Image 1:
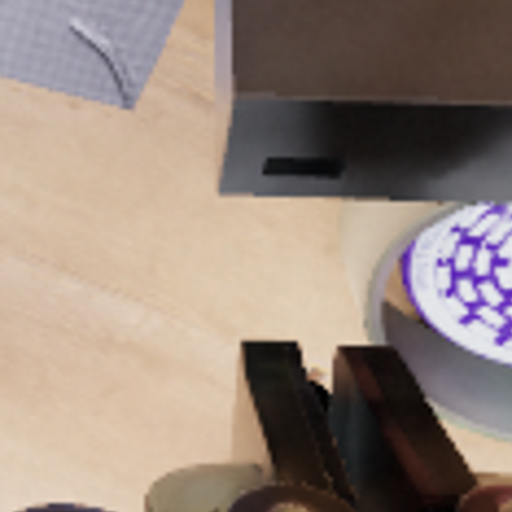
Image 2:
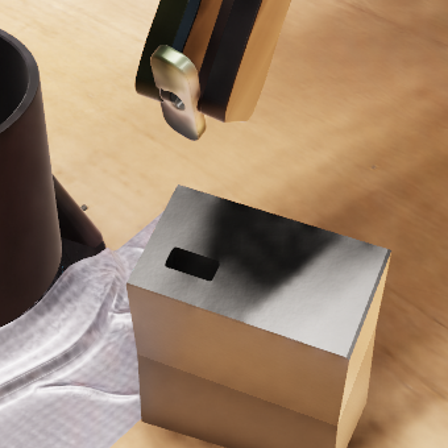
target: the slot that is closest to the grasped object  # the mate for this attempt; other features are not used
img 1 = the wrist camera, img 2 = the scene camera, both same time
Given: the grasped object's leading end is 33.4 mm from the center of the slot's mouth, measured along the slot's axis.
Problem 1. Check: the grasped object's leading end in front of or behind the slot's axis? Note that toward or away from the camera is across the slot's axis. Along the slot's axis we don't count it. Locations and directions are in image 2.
behind
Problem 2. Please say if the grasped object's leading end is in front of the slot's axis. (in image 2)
no
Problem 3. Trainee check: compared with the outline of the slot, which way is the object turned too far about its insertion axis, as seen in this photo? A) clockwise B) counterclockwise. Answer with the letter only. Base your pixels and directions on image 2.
A
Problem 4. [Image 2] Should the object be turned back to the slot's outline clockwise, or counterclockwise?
counterclockwise
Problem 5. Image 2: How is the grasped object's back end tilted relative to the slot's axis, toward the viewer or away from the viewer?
toward
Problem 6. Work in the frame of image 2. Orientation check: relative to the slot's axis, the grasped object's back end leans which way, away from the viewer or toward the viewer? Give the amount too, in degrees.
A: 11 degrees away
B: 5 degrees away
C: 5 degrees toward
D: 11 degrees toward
D
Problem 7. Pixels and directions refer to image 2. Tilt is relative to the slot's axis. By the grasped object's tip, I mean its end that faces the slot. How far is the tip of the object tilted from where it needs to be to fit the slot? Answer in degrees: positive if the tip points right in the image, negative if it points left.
+4°
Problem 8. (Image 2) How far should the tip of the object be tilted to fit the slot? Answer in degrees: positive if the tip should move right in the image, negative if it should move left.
-4°
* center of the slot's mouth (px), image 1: [304, 167]
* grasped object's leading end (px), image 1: [296, 379]
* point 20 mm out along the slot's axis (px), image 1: [311, 303]
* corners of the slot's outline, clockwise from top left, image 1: [266, 157], [347, 159], [341, 178], [262, 175]
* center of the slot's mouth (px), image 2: [192, 264]
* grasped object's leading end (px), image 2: [186, 130]
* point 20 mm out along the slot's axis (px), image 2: [188, 209]
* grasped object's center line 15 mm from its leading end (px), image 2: [178, 91]
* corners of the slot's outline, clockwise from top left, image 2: [173, 246], [221, 261], [211, 282], [163, 266]
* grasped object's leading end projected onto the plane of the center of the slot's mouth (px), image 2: [192, 228]
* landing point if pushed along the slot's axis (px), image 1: [286, 137]
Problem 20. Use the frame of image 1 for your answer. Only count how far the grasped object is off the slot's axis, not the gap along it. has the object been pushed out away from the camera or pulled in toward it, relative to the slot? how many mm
pulled in toward the camera, 8.9 mm
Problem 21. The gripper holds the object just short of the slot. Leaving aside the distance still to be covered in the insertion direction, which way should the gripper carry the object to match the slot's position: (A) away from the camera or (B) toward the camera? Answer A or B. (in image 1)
A
